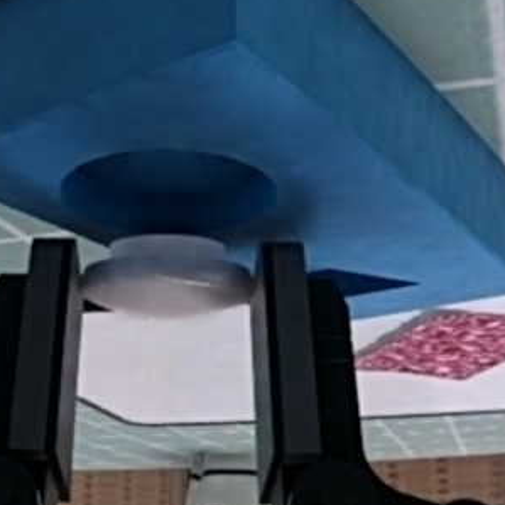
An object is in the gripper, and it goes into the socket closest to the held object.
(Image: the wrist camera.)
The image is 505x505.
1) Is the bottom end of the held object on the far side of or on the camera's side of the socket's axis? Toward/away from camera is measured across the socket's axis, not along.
far side
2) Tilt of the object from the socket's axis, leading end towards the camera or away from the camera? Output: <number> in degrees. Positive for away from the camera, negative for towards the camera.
-7.5
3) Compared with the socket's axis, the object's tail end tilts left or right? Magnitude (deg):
0.4 degrees right
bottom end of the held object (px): [167, 247]
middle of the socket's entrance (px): [168, 196]
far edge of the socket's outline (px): [167, 233]
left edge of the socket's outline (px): [59, 194]
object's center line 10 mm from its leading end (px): [166, 306]
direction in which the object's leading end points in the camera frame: [0.00, -0.99, 0.15]
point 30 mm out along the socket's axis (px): [164, 392]
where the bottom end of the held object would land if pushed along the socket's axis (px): [167, 234]
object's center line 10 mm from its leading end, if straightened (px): [166, 305]
